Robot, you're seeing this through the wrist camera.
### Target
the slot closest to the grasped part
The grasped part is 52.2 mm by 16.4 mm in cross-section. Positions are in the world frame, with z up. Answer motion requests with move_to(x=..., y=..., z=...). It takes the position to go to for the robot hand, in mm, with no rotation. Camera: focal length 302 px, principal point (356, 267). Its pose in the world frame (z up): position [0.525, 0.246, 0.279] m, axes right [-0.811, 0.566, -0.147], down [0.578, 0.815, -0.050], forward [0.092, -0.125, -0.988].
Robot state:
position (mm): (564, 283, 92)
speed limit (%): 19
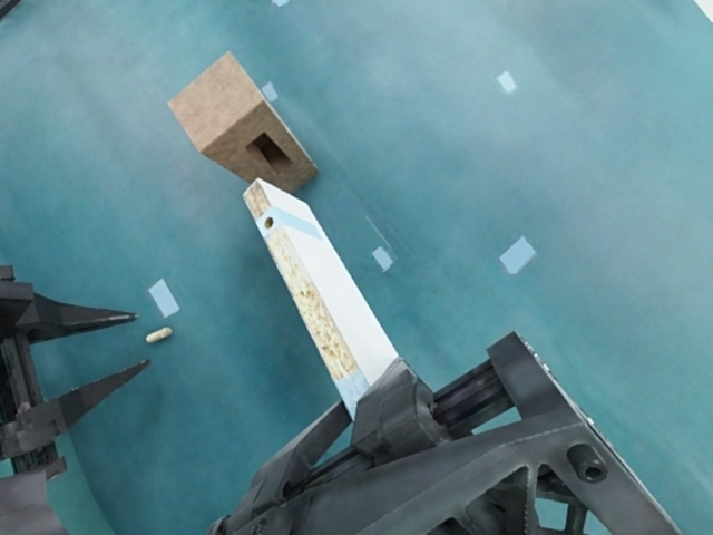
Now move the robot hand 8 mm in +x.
move_to(x=572, y=283, z=92)
